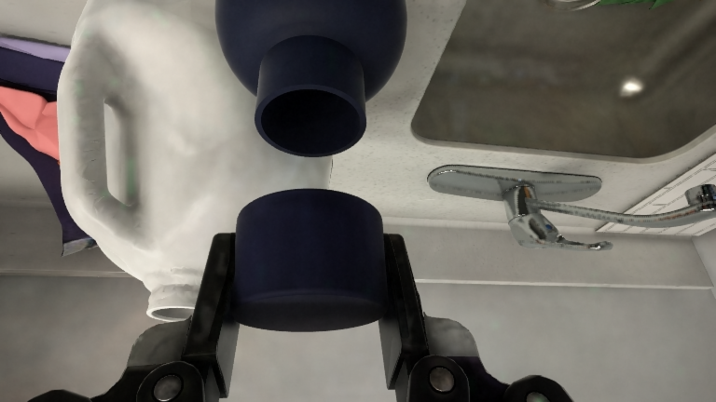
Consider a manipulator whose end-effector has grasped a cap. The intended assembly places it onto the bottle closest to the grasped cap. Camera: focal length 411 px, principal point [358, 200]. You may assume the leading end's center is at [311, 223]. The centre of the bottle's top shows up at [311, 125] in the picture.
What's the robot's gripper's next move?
Move the cap 1 mm to the left and 4 mm toward the viewer. Then slide it straight on.
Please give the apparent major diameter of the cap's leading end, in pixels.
145 px
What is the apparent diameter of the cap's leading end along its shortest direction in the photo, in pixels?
64 px
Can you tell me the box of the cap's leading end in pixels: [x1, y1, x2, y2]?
[237, 186, 382, 250]
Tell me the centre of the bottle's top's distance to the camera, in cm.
13.8 cm
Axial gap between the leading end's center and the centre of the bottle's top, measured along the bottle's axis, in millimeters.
34 mm
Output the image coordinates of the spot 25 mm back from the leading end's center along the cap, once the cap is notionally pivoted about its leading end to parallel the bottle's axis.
[309, 306]
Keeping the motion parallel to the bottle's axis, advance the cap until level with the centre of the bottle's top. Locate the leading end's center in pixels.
[312, 132]
